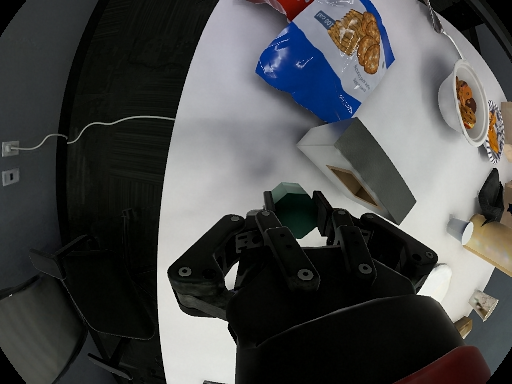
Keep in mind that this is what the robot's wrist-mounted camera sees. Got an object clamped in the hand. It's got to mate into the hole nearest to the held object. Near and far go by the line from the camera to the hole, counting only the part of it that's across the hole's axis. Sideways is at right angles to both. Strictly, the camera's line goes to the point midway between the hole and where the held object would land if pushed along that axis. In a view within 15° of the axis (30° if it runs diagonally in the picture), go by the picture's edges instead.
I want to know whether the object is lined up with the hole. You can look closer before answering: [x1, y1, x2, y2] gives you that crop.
[220, 80, 400, 260]
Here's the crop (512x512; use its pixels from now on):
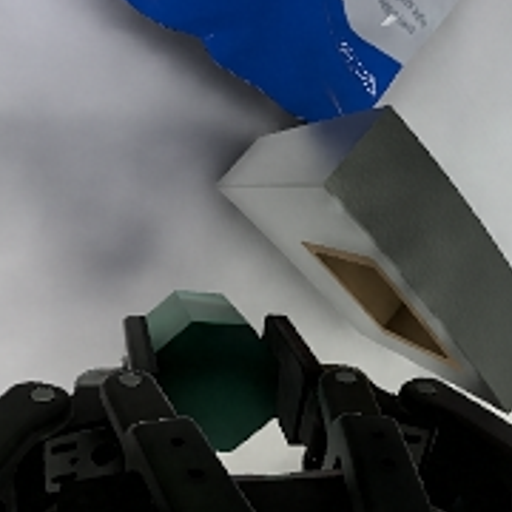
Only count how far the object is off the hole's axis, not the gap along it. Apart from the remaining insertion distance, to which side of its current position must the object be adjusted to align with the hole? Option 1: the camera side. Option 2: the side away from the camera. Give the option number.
2
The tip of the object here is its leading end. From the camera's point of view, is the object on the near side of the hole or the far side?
The near side.
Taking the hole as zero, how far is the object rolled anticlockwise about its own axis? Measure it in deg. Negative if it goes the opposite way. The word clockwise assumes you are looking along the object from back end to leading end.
0.7
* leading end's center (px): (250, 326)
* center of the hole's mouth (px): (379, 302)
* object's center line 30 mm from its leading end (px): (172, 390)
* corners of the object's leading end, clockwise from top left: (218, 289), (247, 320), (287, 370), (252, 330)
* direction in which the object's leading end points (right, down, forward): [0.75, -0.64, -0.17]
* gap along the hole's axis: 36 mm
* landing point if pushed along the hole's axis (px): (329, 236)
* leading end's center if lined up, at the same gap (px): (308, 383)
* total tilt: 8.0°
